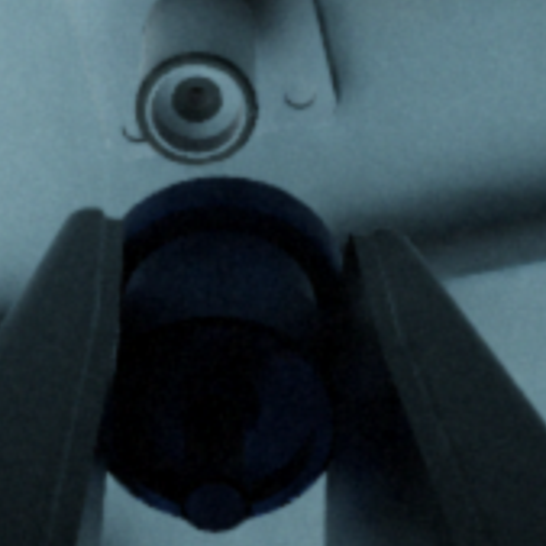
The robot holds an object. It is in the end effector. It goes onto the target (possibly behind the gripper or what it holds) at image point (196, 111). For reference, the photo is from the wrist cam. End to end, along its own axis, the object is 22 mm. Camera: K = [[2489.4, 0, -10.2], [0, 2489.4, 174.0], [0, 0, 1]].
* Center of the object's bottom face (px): (220, 278)
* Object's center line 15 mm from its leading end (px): (217, 425)
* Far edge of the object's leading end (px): (216, 381)
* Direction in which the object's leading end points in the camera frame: [0.09, -0.49, 0.87]
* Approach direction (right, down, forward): [0.09, -0.40, 0.91]
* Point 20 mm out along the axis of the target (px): (190, 234)
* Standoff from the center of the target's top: 26.1 mm
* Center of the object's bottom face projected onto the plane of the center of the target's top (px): (223, 111)
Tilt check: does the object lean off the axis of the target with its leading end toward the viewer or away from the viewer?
Toward
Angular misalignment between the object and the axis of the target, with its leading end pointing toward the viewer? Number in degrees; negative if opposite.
6
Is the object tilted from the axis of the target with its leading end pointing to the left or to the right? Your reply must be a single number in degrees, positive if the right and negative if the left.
0
